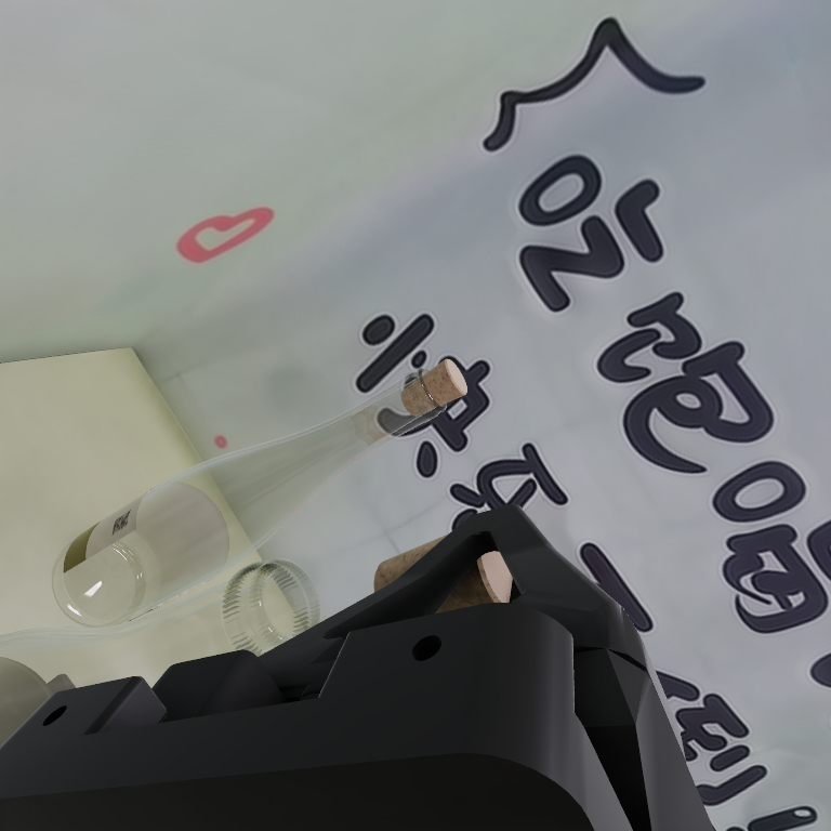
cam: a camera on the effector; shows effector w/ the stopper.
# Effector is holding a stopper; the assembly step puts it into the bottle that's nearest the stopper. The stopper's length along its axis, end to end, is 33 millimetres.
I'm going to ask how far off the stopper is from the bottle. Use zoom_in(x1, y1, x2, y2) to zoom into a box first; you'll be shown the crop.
zoom_in(210, 460, 580, 830)
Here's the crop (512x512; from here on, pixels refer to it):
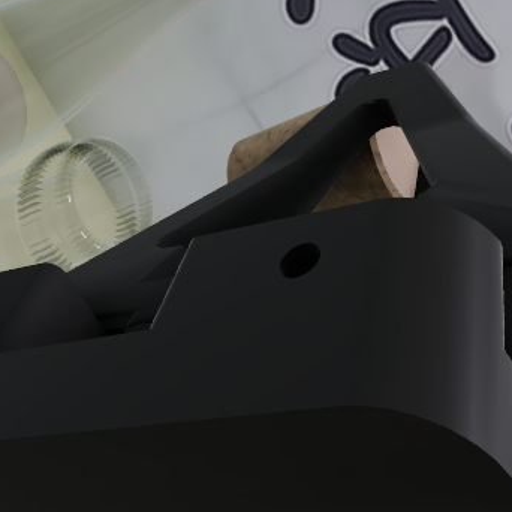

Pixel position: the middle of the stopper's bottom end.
(248, 182)

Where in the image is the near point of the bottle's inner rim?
(81, 208)

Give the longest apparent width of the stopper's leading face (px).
87 px

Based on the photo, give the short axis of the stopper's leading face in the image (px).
44 px

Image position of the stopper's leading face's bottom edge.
(260, 224)

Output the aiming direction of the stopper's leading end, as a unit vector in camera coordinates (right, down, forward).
[-0.85, 0.35, 0.40]

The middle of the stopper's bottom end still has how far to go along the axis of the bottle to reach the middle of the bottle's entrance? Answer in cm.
3.39 cm

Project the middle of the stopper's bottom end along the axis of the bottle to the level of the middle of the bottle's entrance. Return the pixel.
(124, 235)

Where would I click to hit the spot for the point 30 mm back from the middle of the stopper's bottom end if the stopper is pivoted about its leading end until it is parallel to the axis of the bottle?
(375, 126)

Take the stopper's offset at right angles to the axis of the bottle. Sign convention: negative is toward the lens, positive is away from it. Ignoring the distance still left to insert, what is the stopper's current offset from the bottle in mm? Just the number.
-1.4

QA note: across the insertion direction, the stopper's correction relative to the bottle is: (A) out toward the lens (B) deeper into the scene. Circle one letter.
B

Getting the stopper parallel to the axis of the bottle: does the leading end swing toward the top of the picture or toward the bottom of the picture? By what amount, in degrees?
Down, 7.1°
